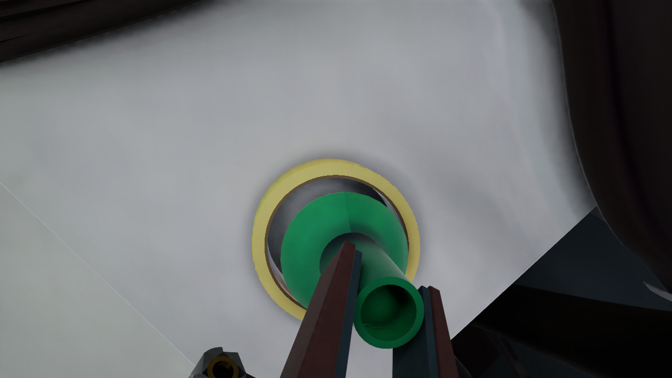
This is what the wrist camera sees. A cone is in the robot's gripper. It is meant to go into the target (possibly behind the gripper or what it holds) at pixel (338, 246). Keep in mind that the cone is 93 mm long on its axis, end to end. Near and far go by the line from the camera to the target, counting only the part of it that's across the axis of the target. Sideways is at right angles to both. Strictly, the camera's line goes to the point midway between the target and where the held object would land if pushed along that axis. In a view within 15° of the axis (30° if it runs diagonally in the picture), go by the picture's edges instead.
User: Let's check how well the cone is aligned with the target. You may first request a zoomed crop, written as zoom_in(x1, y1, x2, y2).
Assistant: zoom_in(240, 90, 520, 370)
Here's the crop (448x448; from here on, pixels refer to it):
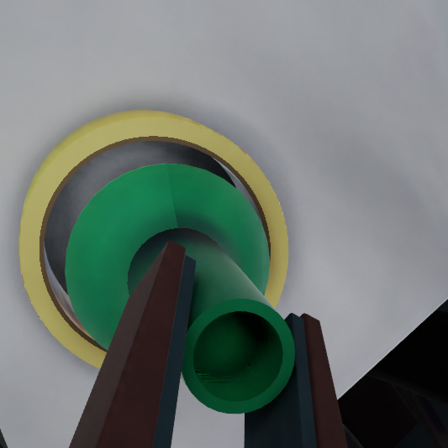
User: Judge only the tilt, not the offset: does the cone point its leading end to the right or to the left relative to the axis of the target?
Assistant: Left
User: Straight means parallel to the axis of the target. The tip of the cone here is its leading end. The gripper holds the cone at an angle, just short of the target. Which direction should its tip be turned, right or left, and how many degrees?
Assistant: Right, 2 degrees
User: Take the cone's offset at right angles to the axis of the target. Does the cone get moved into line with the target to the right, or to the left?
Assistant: left
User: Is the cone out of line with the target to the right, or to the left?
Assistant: right
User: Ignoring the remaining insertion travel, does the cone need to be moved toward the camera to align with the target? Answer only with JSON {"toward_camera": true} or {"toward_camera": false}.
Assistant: {"toward_camera": true}
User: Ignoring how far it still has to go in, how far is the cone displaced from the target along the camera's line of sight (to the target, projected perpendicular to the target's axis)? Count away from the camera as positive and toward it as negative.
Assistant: +5 mm
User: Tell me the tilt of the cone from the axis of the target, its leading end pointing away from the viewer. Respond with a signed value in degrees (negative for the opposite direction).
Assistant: 2
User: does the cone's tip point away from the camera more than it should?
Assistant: yes
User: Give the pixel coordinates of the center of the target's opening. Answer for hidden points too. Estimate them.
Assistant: (158, 250)
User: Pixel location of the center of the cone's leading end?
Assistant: (168, 264)
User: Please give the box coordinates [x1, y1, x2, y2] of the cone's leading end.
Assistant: [65, 164, 266, 364]
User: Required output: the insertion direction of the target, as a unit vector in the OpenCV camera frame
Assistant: [-0.11, -0.09, 0.99]
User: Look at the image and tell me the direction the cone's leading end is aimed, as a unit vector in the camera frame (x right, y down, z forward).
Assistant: [-0.12, -0.04, 0.99]
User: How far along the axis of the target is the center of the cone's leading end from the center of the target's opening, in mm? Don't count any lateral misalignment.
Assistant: Hard to tell when looking along the axis: about 0 to 20 mm. A side view would settle it.
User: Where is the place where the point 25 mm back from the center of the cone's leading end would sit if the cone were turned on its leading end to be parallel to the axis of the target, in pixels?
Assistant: (179, 285)
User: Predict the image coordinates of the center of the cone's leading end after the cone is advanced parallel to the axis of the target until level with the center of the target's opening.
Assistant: (165, 260)
